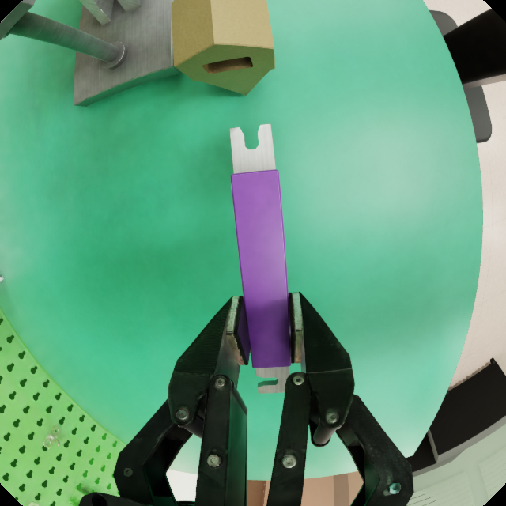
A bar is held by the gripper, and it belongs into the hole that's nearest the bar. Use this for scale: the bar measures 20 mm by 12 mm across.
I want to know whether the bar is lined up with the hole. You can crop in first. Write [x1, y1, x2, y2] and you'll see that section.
[90, 0, 400, 310]
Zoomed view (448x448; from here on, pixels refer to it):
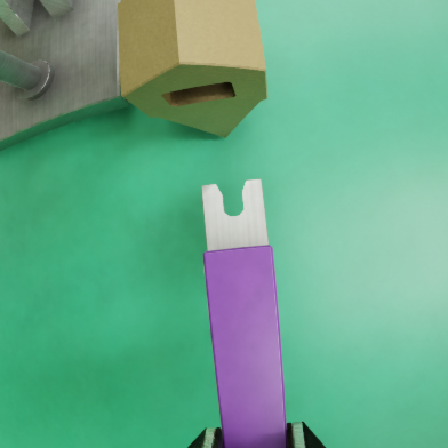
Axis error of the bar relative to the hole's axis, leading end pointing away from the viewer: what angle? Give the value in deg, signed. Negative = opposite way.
11.1
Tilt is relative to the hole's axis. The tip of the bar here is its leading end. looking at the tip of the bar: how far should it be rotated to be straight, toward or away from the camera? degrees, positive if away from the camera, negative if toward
-11.1°
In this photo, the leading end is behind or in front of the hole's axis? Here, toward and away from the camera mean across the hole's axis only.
In front
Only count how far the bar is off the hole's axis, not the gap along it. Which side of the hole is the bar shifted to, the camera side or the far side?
The camera side, 5.0 mm.
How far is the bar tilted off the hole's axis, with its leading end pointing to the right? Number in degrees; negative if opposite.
0.4
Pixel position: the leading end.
(231, 183)
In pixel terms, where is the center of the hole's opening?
(199, 94)
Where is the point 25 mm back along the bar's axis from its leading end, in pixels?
(239, 263)
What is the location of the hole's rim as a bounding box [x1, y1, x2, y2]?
[159, 81, 236, 107]
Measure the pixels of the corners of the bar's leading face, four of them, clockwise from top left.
(200, 185), (261, 178), (261, 182), (203, 189)
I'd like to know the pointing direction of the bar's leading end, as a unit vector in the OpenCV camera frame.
[-0.10, -0.97, -0.20]
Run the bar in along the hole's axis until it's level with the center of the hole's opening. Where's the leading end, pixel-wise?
(220, 86)
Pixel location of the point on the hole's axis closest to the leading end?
(209, 187)
